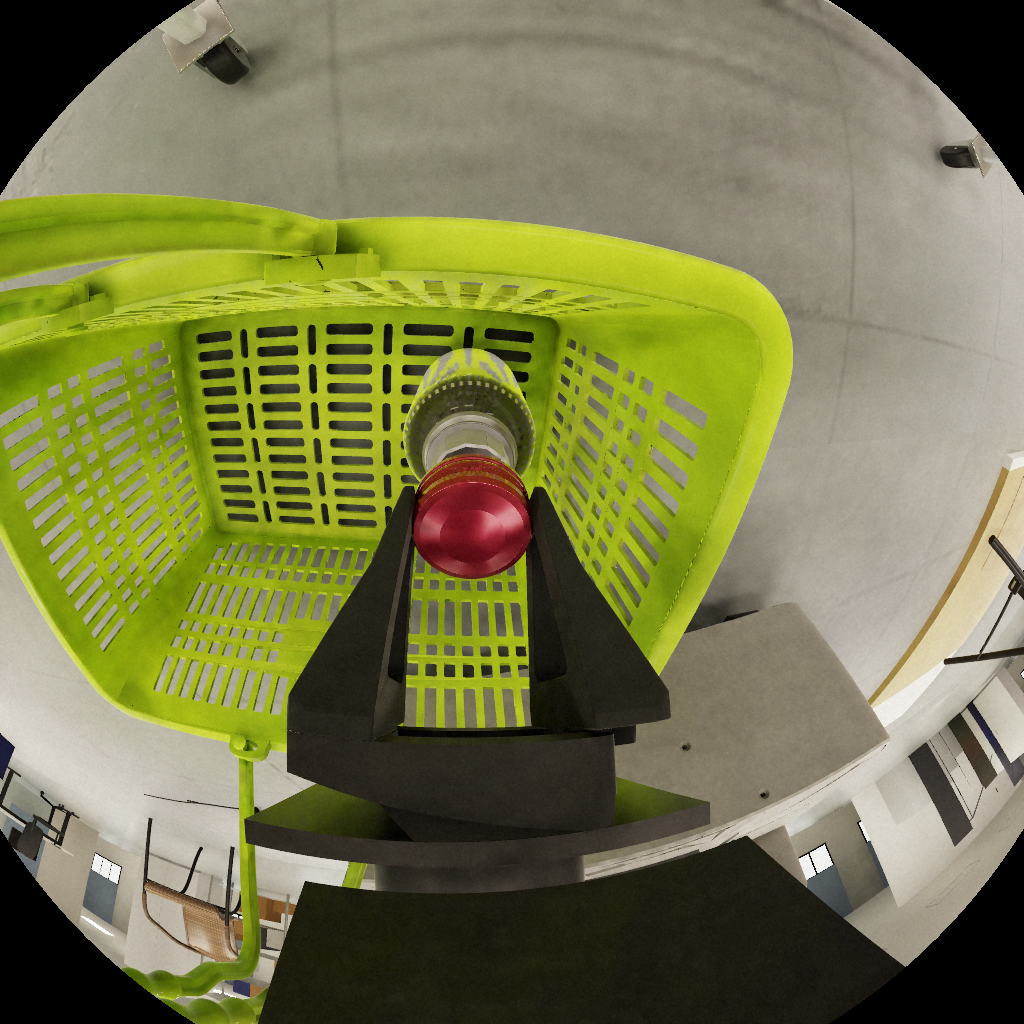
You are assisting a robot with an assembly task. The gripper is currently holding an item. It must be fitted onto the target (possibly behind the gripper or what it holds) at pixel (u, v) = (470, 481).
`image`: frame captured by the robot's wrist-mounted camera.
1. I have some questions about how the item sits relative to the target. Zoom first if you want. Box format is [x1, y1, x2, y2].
[360, 370, 590, 600]
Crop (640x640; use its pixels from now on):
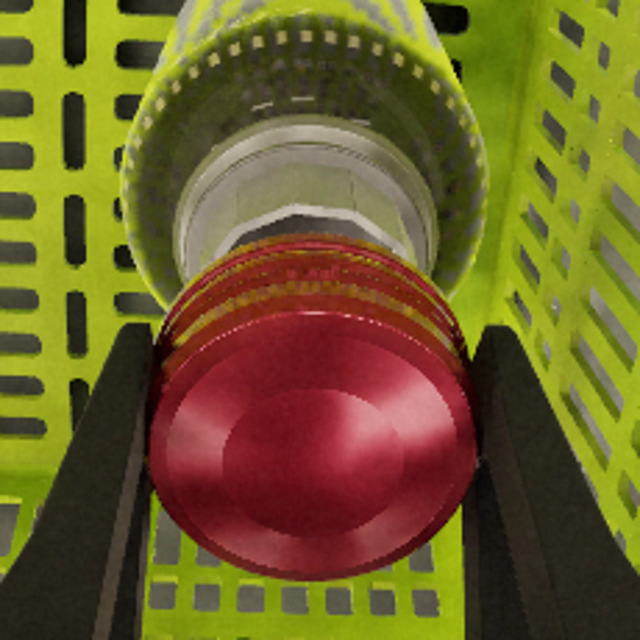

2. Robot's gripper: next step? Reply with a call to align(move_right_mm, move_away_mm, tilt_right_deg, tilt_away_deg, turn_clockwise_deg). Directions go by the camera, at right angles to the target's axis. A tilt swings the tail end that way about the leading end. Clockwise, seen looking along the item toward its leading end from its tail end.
align(0.2, 4.6, 0, 0, 0)
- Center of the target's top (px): (308, 310)
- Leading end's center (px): (309, 370)
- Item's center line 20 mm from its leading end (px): (313, 466)
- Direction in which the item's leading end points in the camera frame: [-0.11, -0.54, 0.84]
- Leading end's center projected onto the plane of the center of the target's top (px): (305, 282)
